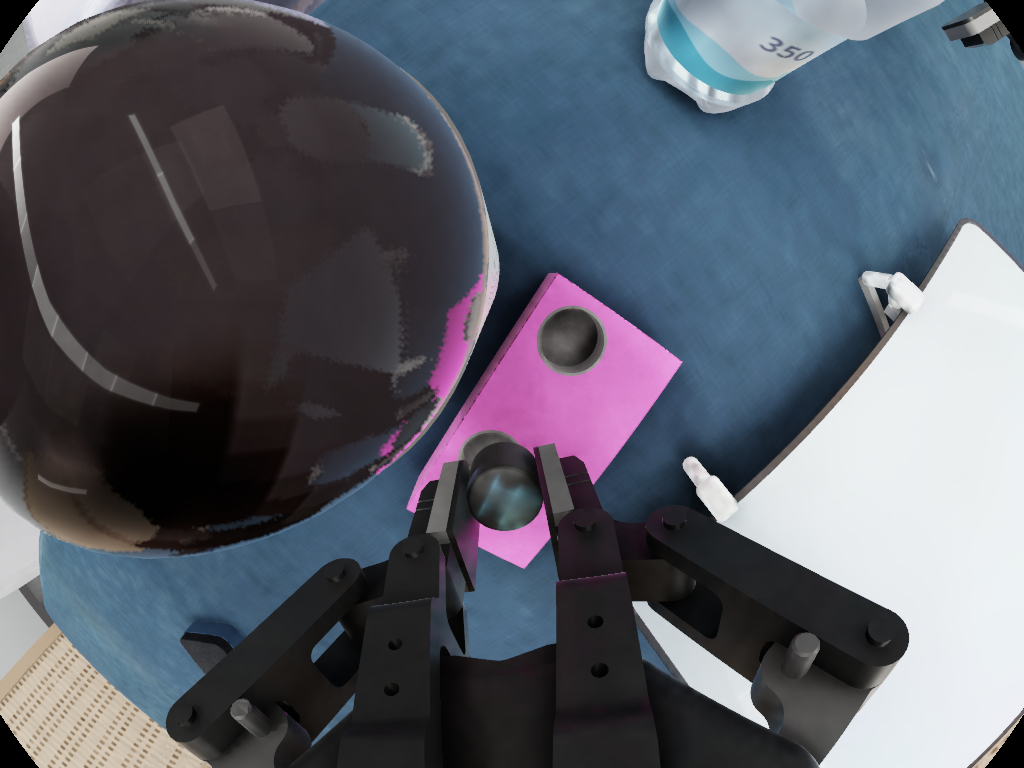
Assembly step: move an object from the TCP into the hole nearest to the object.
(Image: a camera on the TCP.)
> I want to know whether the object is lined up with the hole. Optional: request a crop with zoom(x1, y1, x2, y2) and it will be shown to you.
zoom(420, 360, 570, 510)
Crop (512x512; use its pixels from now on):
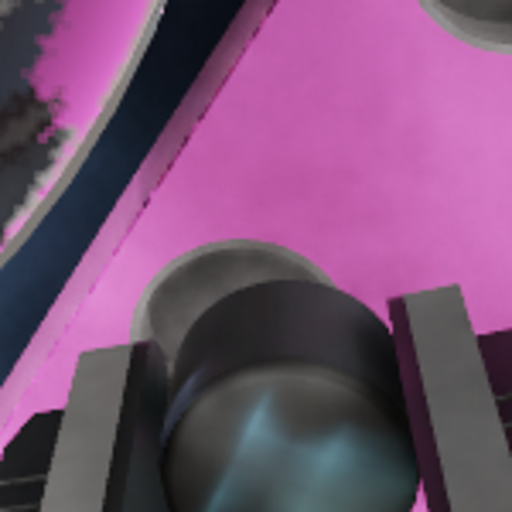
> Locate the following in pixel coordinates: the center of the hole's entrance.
(242, 344)
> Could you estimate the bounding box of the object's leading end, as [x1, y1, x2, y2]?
[172, 279, 405, 485]
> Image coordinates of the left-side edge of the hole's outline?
(138, 340)
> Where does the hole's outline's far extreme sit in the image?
(239, 435)
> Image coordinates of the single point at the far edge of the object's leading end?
(285, 486)
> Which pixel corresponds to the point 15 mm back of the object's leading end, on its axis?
(289, 464)
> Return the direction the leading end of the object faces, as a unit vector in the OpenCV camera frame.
[-0.02, -0.25, 0.97]
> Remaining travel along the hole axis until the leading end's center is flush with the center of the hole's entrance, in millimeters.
21.8 mm
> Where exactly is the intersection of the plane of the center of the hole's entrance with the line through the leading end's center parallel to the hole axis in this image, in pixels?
(288, 296)
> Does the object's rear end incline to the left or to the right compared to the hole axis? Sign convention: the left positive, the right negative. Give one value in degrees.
0.2
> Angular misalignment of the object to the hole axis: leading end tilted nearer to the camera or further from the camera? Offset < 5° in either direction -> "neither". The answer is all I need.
neither
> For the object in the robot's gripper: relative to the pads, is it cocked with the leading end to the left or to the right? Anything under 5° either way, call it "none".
none
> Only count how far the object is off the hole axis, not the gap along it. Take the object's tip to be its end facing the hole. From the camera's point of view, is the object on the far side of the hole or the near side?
The near side
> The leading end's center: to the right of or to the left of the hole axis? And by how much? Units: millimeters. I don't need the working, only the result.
Right, 5.0 mm
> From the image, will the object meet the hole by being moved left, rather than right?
Yes
